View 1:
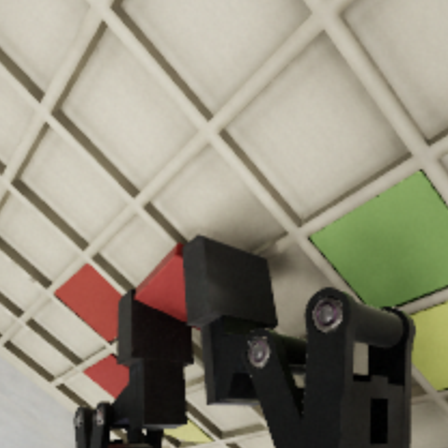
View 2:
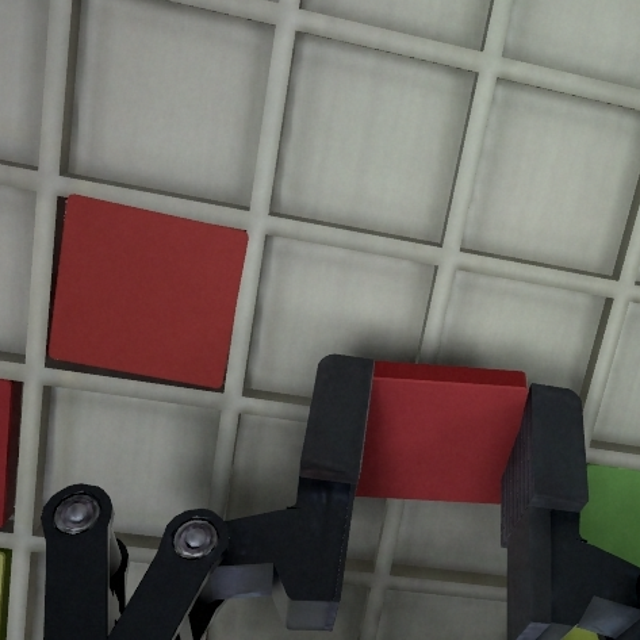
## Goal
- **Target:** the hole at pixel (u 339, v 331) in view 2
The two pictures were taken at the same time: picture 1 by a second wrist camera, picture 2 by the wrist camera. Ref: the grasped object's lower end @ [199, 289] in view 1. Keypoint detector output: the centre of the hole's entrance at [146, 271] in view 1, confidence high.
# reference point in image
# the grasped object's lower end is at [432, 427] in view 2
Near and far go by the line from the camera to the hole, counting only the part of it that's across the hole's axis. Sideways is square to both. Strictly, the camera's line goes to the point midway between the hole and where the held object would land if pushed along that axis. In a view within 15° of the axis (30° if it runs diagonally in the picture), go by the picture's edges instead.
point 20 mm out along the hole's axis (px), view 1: [108, 316]
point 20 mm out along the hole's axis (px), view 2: [334, 378]
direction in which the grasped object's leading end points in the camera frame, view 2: [-0.03, -0.60, 0.80]
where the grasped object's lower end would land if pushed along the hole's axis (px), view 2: [429, 409]
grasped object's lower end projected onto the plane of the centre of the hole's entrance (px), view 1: [209, 273]

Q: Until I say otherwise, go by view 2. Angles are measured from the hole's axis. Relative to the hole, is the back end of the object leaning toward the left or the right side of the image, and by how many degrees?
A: Toward the left side, 6 degrees

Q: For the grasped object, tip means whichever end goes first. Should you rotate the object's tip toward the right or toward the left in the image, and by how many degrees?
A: Toward the left, 6°

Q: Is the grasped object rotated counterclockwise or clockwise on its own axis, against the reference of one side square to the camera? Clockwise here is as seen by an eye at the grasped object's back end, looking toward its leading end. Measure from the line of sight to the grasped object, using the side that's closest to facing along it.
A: clockwise

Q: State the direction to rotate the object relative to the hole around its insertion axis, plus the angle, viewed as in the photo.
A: clockwise, 7°

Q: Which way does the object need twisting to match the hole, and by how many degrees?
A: Clockwise, 7°

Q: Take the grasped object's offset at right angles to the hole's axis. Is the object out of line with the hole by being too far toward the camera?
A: No

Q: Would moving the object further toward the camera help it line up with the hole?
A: Yes

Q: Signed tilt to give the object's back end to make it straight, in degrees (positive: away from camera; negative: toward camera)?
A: -20°

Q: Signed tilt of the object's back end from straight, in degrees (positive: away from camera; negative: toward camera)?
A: +20°

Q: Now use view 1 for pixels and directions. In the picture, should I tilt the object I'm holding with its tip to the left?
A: No

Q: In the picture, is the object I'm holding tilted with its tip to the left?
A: Yes
